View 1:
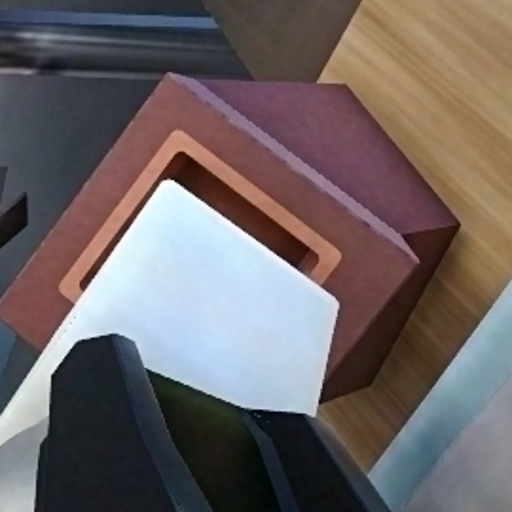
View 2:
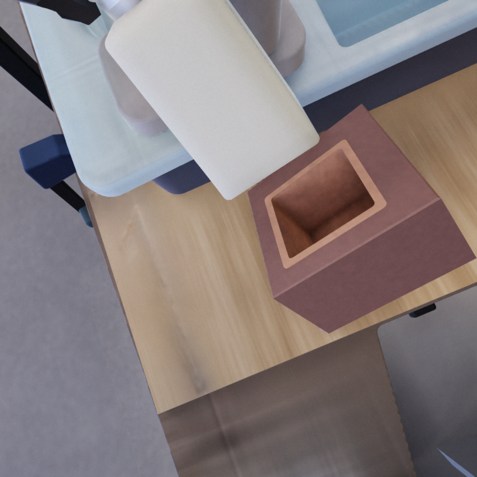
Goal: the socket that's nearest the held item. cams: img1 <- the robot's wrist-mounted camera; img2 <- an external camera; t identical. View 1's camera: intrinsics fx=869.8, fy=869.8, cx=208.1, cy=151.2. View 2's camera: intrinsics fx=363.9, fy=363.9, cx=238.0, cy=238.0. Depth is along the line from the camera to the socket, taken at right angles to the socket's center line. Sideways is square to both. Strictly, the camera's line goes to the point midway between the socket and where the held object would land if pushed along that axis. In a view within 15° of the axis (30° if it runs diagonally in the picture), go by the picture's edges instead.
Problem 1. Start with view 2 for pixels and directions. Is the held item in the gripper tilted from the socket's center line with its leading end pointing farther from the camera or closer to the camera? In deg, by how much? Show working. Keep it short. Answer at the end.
Leading end at (264, 148)
50 mm back along its center line: (166, 16)
If it were straight, that would be at (151, 33)
The difference has a component of 0.7 px farther from the camera
At about 0.64 px/mm, that's 0.7 / 0.64 = 1.1 mm
Its rear end leans asin(1.1 / 50) = 1° that way, so its leading end points closer to the camera
Answer: 1° closer

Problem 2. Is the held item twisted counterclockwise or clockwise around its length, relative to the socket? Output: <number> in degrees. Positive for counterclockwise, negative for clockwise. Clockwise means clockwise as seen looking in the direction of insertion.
1

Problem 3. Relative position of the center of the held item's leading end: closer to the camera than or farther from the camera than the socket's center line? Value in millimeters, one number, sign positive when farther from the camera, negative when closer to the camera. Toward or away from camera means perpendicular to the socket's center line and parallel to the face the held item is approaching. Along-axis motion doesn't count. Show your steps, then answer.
View 2: leading end at (264, 148), socket at (316, 201)
View 1: leading end at (195, 316), socket at (197, 272)
Let g be the gap along the axis, d the offset away from view 2's camera, and s the offset to the right in view 2
s ≈ 0.2 mm
In view 2 it looks 25.9 mm out along the axis: 0.74 g + 0.67 d = 25.9
In view 1 it looks 4.1 mm across the axis (right is positive): 0.98 d + 0.21 s = 4.1
Solving: g = 31.3 mm, d = 4.1 mm
Answer: 4.1

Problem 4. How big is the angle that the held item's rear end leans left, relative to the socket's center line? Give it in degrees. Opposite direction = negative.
-7
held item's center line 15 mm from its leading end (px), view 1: (179, 350)
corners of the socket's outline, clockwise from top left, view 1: (179, 148), (323, 257), (214, 396), (75, 287)
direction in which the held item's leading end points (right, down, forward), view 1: [0.14, -0.16, 0.98]
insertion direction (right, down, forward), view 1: [0.12, -0.04, 0.99]
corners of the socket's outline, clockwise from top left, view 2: (270, 198), (340, 147), (376, 204), (289, 259)
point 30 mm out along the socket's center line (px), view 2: (270, 154)
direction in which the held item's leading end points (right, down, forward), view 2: [0.57, 0.56, 0.60]
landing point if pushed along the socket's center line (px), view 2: (311, 195)
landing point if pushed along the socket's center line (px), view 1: (215, 281)
